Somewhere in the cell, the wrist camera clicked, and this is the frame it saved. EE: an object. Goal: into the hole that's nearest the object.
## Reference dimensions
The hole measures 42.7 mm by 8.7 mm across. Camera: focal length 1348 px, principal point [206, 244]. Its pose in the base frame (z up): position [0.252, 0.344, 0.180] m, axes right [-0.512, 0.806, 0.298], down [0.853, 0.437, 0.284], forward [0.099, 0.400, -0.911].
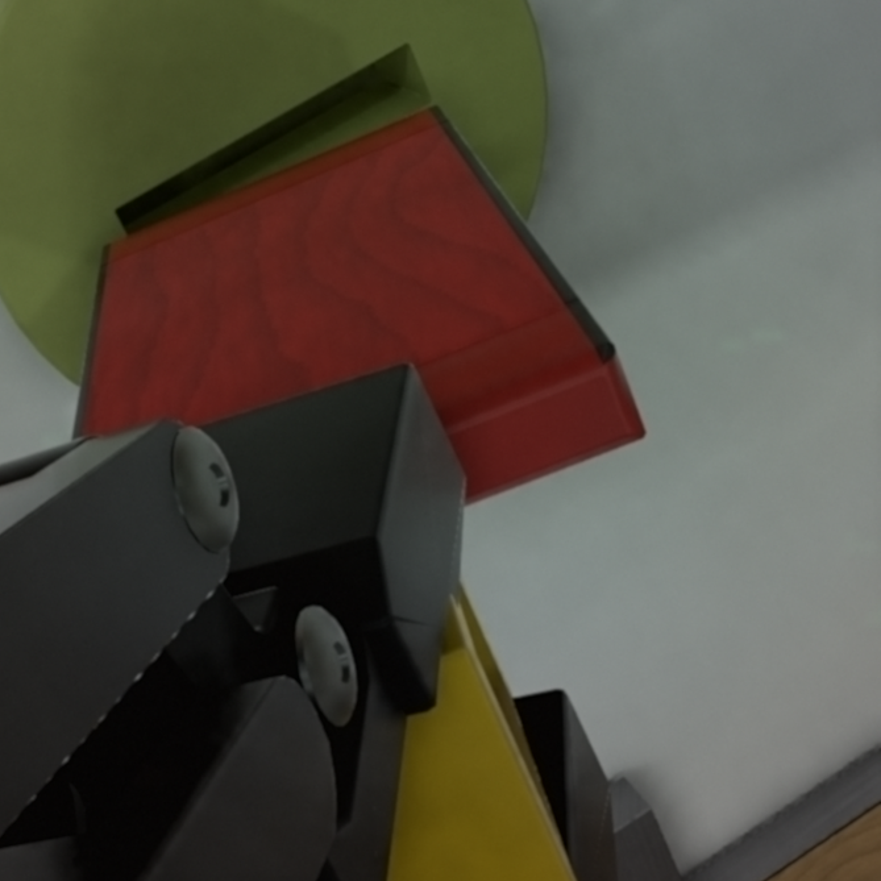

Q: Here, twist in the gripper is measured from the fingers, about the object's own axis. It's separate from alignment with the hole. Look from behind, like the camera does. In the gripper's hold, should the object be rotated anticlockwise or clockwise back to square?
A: It should be rotated anticlockwise by 1.8 degrees.
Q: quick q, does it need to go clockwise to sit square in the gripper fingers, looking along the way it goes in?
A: no
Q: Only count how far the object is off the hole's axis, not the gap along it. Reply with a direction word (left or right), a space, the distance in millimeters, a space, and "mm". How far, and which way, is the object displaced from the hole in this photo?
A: left 4.1 mm
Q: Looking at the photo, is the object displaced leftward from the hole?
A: Yes
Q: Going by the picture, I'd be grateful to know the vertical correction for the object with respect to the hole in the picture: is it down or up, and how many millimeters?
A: Up, 2.9 mm
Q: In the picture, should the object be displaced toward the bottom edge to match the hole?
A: No
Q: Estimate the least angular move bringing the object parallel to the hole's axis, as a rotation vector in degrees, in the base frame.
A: [-12, -11, 0]
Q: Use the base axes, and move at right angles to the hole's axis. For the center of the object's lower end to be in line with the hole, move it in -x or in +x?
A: -x
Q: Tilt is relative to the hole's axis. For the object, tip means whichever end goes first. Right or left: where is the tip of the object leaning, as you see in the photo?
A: right
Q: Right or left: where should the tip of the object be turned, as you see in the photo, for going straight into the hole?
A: left
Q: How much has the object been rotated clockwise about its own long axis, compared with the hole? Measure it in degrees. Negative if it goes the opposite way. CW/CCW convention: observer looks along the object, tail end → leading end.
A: 1.8
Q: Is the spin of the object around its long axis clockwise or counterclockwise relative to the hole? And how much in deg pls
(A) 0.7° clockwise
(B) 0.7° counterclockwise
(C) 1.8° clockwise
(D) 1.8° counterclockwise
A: C
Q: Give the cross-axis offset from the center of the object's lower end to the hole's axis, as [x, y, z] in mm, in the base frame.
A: [-4.6, 1.9, 0.0]
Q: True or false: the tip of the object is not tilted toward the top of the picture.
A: False
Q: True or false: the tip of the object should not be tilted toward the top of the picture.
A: True
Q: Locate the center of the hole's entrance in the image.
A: [277, 154]
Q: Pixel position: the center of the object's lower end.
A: [279, 203]
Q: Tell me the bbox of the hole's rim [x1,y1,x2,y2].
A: [113, 41, 432, 268]
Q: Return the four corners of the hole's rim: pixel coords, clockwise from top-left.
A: [113, 209], [408, 41], [432, 101], [144, 268]
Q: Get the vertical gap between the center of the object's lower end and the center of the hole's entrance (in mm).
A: 12.1
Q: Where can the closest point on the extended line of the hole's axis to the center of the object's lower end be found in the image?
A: [313, 177]
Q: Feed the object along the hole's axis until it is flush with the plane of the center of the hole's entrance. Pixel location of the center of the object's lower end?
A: [246, 178]
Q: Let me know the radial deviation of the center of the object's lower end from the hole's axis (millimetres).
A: 5.0
